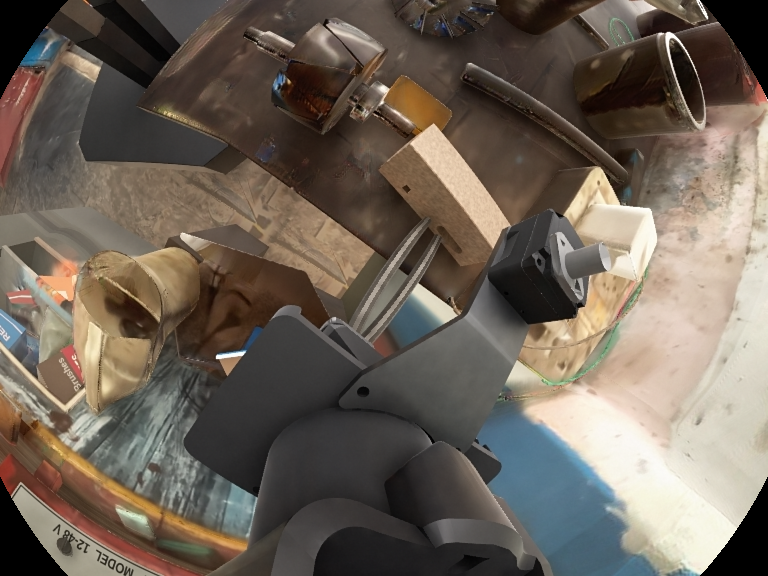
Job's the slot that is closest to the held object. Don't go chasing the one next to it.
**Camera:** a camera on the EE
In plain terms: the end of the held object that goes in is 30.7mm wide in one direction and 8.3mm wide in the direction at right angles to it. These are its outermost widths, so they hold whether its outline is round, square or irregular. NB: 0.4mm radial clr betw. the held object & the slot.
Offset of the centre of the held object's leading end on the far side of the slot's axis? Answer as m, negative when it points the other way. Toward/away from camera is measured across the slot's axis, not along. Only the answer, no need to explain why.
-0.0031
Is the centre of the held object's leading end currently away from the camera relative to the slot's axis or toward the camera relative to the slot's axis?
toward
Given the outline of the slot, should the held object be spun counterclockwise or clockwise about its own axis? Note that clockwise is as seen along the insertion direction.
counterclockwise
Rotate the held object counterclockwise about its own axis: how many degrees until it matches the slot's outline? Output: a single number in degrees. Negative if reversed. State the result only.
12
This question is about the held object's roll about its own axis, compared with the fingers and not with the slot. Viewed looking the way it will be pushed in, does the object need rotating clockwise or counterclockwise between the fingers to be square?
counterclockwise
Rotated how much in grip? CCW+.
-19°
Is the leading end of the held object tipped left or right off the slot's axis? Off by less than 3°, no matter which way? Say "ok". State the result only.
ok
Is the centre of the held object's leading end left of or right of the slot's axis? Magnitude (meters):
0.0163 m left
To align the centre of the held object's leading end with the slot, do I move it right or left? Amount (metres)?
0.0163 m right
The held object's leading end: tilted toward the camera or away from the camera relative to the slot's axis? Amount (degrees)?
2° away
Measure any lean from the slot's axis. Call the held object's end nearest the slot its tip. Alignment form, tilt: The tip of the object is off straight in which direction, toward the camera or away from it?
The tip is off straight by 2° away from the camera.
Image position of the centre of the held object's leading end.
(433, 228)
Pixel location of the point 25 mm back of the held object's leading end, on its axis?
(419, 249)
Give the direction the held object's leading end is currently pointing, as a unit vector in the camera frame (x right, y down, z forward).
[0.52, -0.74, 0.43]
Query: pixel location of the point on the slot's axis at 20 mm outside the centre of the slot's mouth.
(438, 256)
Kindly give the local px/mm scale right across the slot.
1.2
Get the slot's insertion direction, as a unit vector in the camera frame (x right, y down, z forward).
[0.55, -0.74, 0.39]
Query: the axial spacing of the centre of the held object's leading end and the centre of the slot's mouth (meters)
0.0025
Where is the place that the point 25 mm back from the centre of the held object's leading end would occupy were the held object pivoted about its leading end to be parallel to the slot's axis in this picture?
(418, 249)
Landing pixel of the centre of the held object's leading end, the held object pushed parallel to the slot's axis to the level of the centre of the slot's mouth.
(434, 226)
